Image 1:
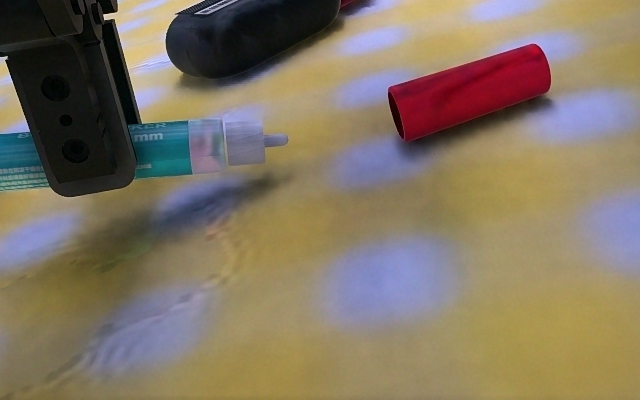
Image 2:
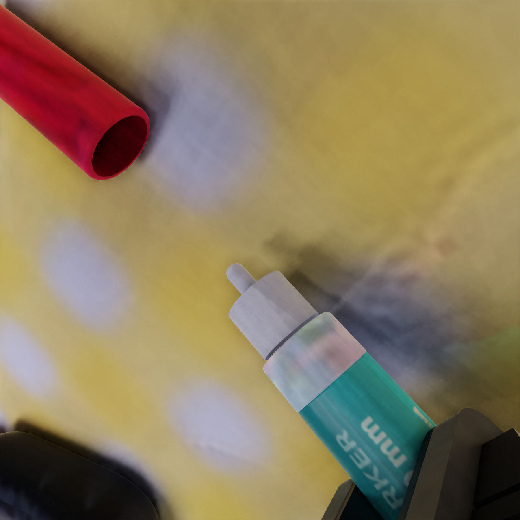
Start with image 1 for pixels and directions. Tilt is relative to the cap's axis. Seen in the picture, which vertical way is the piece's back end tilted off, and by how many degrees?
Up, 13°

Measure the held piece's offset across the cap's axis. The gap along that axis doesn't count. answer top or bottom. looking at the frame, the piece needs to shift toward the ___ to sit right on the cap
bottom

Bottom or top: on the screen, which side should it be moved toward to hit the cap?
bottom

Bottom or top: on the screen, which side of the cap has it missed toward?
top

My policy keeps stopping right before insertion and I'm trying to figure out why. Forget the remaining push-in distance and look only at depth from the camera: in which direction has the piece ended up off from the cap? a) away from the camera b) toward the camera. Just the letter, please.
a

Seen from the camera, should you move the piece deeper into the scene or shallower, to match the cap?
Shallower

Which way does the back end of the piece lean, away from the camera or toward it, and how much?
Toward the camera, 5 degrees.

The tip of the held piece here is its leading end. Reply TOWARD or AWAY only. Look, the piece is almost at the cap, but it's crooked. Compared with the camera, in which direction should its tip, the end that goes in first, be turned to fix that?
TOWARD

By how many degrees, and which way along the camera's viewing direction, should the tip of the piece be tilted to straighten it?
5° toward the camera
